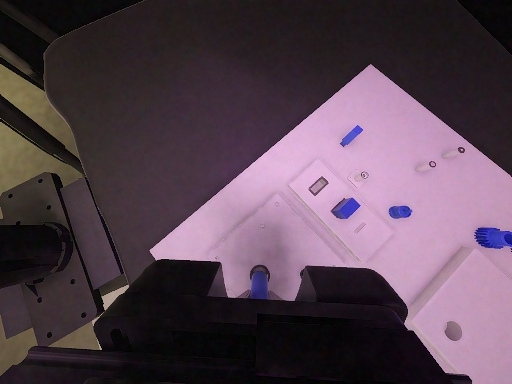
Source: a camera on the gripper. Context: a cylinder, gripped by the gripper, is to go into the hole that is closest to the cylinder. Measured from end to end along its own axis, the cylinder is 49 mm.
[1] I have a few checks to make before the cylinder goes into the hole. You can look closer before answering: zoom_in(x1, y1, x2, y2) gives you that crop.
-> zoom_in(220, 240, 320, 340)
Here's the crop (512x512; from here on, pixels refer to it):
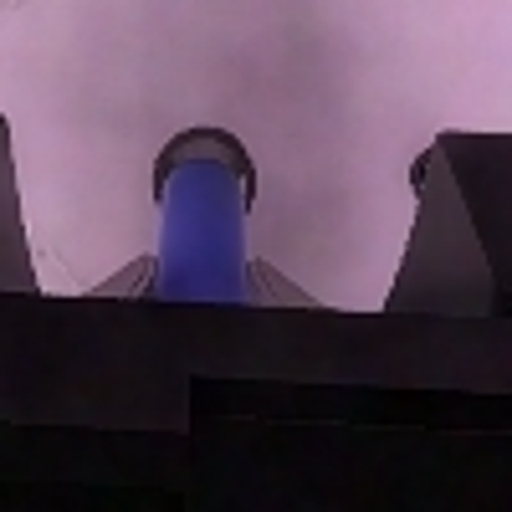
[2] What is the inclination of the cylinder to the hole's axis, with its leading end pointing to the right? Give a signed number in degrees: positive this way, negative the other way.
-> 1
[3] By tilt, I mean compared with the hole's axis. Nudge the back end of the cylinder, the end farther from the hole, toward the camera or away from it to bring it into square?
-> Toward the camera
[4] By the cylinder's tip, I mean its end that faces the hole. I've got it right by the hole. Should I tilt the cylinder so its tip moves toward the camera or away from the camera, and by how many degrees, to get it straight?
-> Tip away from the camera, 11°
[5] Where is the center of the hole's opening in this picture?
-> (204, 182)
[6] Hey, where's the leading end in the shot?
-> (203, 196)
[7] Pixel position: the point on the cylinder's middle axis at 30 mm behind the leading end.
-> (201, 286)
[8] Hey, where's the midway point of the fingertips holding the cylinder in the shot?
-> (197, 279)
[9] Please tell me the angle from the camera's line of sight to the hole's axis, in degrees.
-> 15°
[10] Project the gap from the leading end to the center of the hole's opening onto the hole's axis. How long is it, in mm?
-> Hard to tell at this size: roughly 0 to 18 mm. A closer look would help.
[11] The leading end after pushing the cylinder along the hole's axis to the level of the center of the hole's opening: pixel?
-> (203, 182)
